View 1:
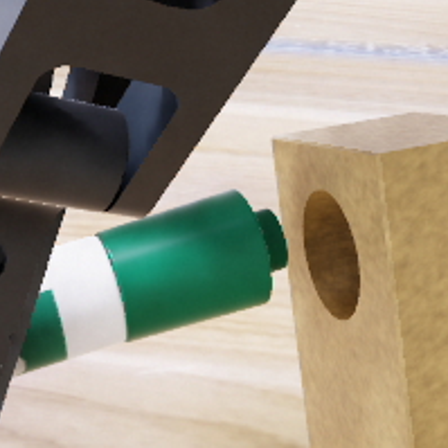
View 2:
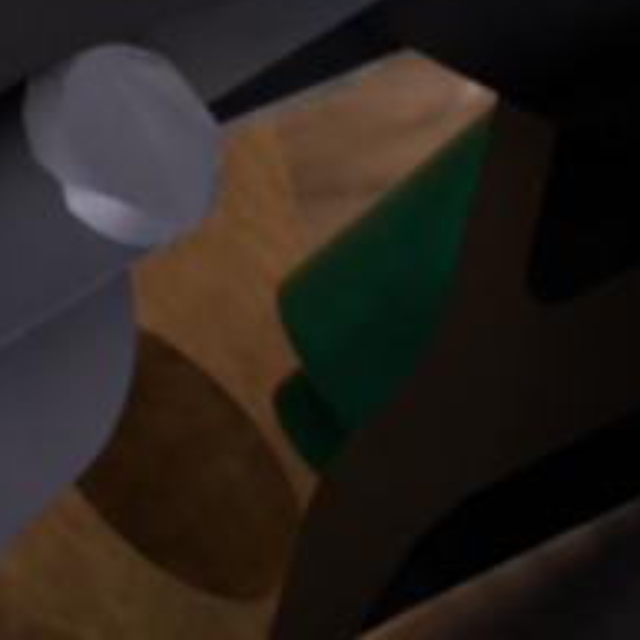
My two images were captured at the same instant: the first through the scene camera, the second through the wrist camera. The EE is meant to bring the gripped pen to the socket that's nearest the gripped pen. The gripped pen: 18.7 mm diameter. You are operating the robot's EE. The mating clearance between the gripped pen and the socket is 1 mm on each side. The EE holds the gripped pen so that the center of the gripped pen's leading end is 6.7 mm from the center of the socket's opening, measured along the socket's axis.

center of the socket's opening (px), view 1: (330, 254)
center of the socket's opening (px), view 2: (173, 453)
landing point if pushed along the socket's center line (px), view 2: (243, 525)

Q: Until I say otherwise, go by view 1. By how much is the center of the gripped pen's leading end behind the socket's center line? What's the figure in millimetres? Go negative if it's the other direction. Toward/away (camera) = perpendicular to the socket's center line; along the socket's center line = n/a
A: 4

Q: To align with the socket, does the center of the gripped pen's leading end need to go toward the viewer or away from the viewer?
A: toward
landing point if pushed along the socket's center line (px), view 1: (315, 229)

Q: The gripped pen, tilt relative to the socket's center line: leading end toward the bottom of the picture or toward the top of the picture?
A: up

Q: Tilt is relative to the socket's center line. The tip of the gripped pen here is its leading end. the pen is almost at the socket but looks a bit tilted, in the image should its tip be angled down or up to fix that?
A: its tip should be angled down.
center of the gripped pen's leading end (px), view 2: (330, 450)
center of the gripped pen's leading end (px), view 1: (276, 237)
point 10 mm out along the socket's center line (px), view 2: (302, 342)

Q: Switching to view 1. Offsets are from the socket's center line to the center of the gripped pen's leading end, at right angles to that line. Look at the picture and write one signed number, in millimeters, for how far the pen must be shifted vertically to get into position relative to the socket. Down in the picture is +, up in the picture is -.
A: +4 mm

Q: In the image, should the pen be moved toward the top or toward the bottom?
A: Bottom
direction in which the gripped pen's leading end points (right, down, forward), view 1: [0.90, -0.25, 0.36]

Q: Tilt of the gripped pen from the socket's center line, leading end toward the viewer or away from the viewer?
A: toward
